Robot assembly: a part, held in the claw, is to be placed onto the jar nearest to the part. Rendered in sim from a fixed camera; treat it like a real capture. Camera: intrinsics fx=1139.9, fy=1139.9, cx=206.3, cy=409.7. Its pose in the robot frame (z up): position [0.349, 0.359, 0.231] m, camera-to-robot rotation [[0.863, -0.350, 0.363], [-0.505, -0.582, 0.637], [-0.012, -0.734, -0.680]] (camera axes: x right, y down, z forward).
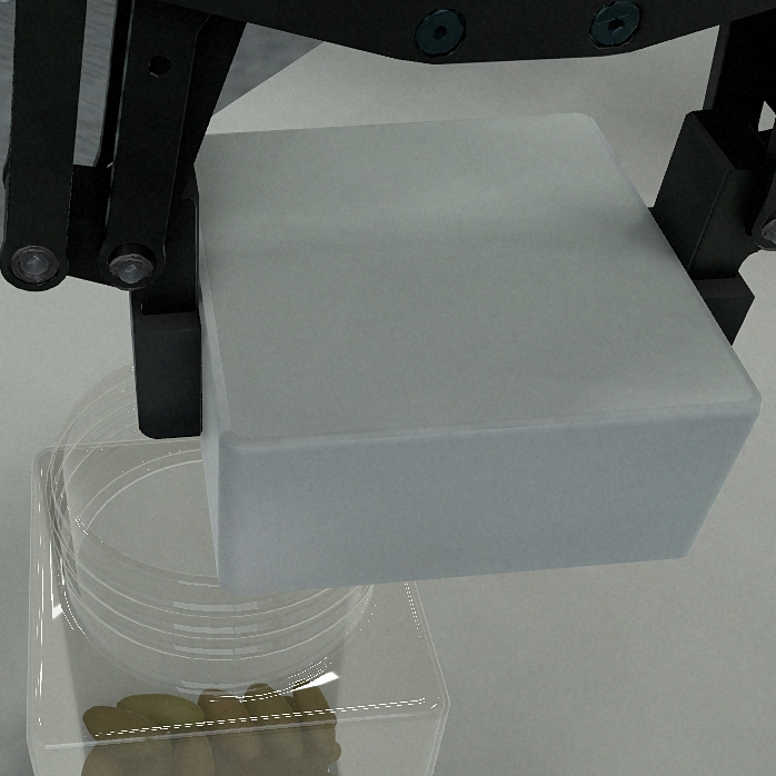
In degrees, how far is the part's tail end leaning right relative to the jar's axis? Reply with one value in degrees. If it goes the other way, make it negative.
0.9
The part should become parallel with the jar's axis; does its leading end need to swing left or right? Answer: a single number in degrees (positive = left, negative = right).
-0.9
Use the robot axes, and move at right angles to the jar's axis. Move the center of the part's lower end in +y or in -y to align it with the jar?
+y
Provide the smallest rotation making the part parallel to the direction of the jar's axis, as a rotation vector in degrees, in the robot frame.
[-3, 1, 0]
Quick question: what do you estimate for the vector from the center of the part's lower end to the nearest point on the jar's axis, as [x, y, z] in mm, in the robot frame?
[-24.2, 9.2, 0.0]
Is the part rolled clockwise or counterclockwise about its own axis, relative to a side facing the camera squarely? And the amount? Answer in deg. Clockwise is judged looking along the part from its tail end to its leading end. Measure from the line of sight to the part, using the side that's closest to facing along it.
19.7 degrees counterclockwise
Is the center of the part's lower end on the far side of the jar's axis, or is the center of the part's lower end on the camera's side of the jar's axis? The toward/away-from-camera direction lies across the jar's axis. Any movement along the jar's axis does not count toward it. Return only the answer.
far side
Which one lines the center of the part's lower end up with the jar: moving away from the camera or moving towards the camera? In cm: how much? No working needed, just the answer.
0.73 cm towards
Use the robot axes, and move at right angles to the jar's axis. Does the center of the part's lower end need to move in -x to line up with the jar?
yes
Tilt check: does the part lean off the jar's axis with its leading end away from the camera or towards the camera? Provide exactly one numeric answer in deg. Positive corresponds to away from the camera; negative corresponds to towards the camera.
3.5
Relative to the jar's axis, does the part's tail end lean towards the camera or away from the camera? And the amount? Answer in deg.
3.5 degrees towards
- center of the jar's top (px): (219,451)
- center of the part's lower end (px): (408,404)
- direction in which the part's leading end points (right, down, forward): [0.00, 0.69, 0.72]
